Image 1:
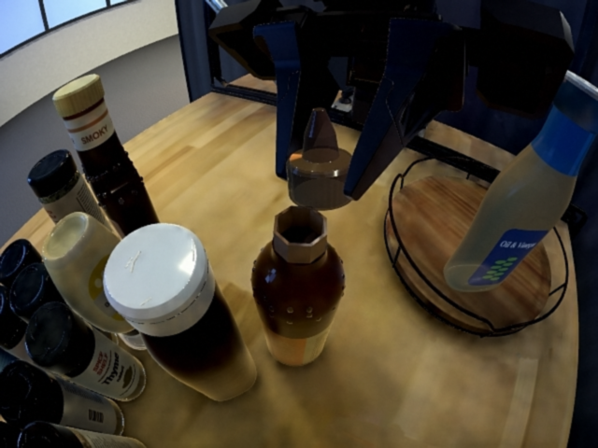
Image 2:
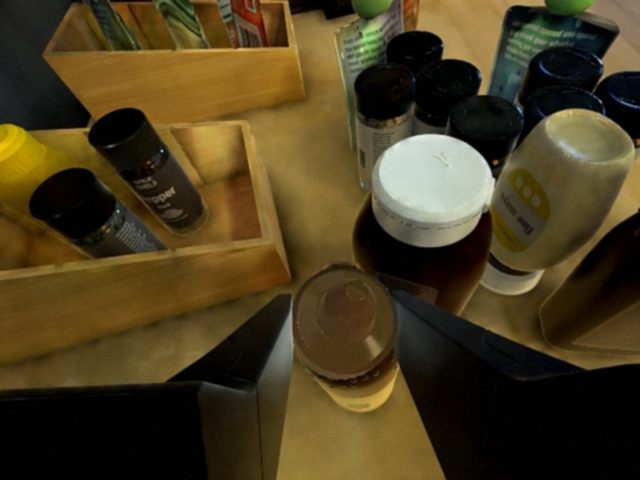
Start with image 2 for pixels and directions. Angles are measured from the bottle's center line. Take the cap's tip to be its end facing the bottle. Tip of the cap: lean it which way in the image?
Right

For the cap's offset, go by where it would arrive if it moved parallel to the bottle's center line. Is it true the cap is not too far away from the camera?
Yes

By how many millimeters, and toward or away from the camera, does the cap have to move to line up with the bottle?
16 mm away from the camera.

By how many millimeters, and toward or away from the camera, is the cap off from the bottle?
16 mm toward the camera.

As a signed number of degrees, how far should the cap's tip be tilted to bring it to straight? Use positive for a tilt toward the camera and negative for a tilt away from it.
+8°

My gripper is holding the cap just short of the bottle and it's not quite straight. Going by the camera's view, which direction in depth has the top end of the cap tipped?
Toward the camera

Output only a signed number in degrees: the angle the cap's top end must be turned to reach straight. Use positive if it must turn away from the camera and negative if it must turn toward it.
8
